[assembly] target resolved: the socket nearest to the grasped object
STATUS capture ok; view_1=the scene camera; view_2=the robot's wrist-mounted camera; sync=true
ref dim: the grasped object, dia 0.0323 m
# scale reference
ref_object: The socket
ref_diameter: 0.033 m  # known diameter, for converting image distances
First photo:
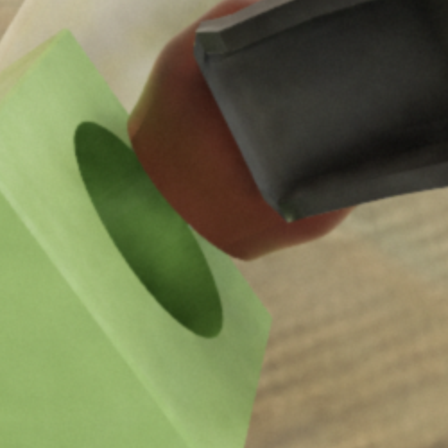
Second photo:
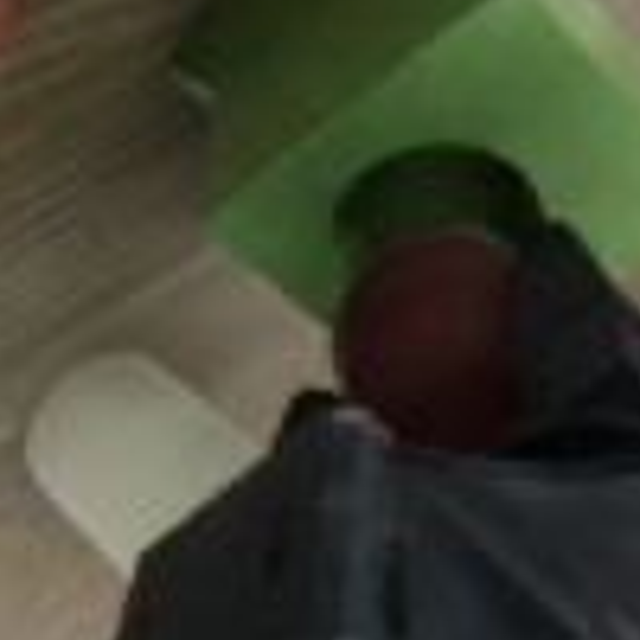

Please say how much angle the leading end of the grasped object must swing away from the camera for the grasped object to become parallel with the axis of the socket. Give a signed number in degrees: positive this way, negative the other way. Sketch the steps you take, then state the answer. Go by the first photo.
If it were straight, the grasped object would be seen about 75° from end-on
It's seen about 71° from end-on
Its tail end leans 75 - 71 = 4° nearer to the camera, so its leading end points further from the camera
Answer: -4

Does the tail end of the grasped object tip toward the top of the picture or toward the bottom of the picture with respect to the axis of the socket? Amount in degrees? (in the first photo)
8° up

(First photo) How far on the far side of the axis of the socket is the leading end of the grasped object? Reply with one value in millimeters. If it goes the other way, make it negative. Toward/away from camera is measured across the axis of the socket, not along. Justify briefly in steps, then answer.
The first photo: leading end at (195, 185), socket at (150, 229)
The second photo: leading end at (426, 284), socket at (437, 235)
Let g be the gap along the axis, d the offset away from the first photo's camera, and s the offset downward in the first photo
s ≈ -1.7 mm
In the first photo it looks 8.1 mm out along the axis: 0.96 g + 0.29 d = 8.1
In the second photo it looks -2.7 mm across the axis (right is positive): -0.93 d - 0.38 s = -2.7
Solving: g = 7.4 mm, d = 3.6 mm
Answer: 3.6

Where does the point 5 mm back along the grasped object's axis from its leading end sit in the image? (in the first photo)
(222, 161)

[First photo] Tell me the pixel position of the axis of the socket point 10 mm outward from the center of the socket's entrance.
(213, 189)

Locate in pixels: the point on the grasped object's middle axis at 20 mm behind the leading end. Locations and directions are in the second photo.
(458, 383)

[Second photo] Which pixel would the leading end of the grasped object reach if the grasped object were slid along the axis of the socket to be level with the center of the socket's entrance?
(422, 254)

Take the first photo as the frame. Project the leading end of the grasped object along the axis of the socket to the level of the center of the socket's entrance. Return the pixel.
(150, 214)
